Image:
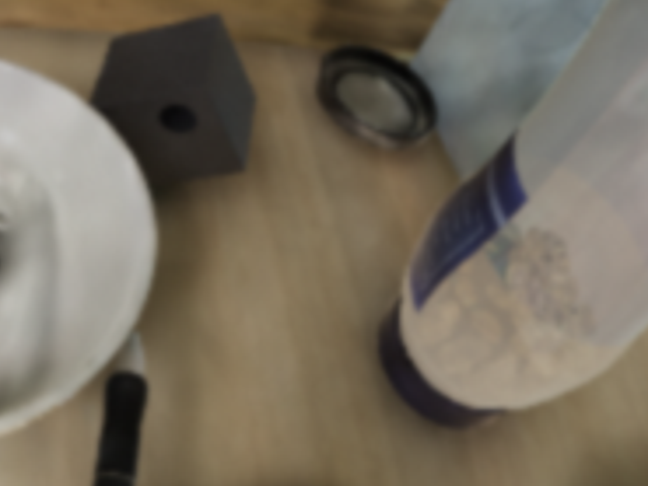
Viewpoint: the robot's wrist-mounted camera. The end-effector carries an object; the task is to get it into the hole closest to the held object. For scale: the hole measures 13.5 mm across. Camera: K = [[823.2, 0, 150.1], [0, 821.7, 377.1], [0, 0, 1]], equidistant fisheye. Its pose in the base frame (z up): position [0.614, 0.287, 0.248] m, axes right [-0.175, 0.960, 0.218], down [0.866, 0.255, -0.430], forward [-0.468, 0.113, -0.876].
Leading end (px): (134, 333)
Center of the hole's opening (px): (178, 119)
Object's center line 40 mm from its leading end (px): (116, 463)
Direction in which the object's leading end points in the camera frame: [0.11, -0.87, 0.47]
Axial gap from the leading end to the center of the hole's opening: 92.9 mm
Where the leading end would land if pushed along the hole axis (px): (183, 111)
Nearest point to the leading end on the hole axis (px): (127, 339)

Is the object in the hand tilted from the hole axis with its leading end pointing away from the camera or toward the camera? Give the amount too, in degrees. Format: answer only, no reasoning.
Away, 1 degree

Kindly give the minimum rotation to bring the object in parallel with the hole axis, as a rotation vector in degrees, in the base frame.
[0, 1, -4]

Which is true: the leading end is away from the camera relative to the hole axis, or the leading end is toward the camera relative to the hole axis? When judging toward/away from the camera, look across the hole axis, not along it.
Toward

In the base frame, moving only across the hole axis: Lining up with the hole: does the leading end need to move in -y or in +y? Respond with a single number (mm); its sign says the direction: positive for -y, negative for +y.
1.0
